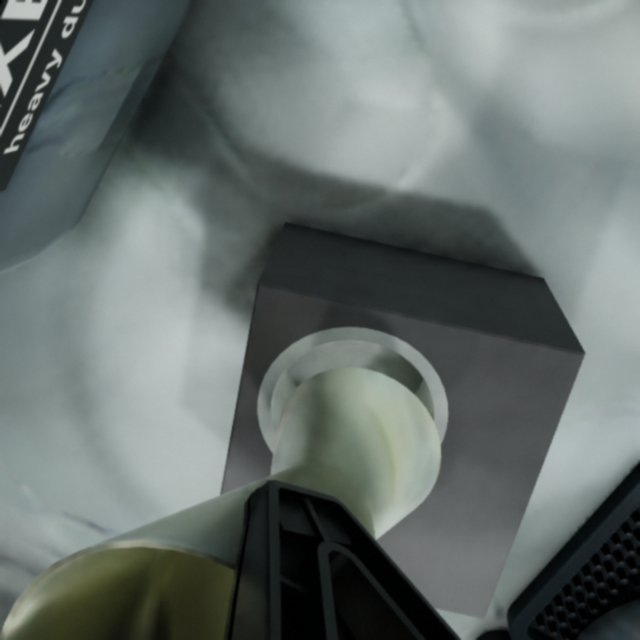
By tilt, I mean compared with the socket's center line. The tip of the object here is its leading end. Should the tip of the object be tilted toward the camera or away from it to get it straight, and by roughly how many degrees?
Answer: Toward the camera, 7°

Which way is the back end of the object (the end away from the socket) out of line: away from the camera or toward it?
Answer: Toward it

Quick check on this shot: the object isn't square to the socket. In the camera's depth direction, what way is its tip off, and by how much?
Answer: Away from the camera, 7°

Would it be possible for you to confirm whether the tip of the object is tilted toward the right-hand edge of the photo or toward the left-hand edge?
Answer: It is tilted toward the right-hand edge.

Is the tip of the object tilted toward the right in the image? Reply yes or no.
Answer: yes

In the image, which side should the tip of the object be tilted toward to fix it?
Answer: Left

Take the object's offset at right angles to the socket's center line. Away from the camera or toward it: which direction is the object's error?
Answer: Toward the camera.

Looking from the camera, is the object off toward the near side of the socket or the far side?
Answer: Near side

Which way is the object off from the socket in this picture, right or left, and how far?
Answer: Right, 1.9 mm

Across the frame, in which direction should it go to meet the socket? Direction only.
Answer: left
